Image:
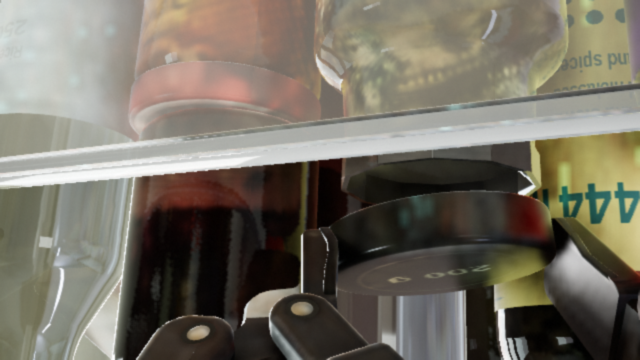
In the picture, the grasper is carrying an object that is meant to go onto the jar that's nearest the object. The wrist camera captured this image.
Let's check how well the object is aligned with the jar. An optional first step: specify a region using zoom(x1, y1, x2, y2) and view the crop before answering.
zoom(270, 30, 600, 360)
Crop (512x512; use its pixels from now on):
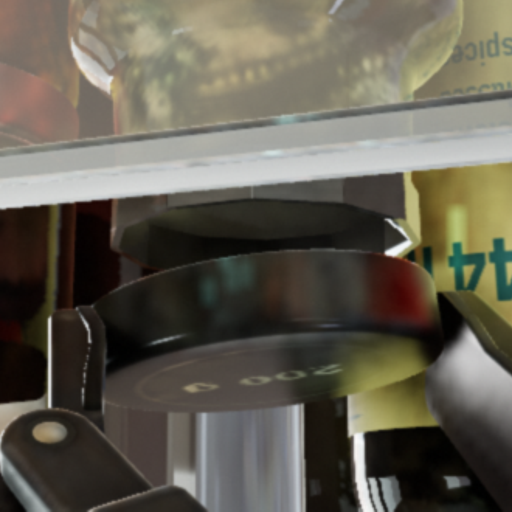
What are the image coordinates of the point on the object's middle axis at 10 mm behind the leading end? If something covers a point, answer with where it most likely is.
[260, 366]
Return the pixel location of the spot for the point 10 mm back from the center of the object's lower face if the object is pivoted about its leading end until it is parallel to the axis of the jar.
[252, 367]
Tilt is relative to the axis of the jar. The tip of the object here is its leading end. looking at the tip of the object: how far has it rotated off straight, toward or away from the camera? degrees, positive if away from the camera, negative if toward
+4°
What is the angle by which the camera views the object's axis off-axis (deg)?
74 degrees
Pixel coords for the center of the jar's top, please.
[260, 247]
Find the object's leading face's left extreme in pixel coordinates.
[82, 328]
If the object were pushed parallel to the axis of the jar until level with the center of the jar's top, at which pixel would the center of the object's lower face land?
[253, 247]
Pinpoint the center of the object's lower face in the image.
[252, 309]
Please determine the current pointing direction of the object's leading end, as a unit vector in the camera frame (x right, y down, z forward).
[-0.07, -0.93, 0.36]
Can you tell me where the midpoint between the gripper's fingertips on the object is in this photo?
[253, 347]
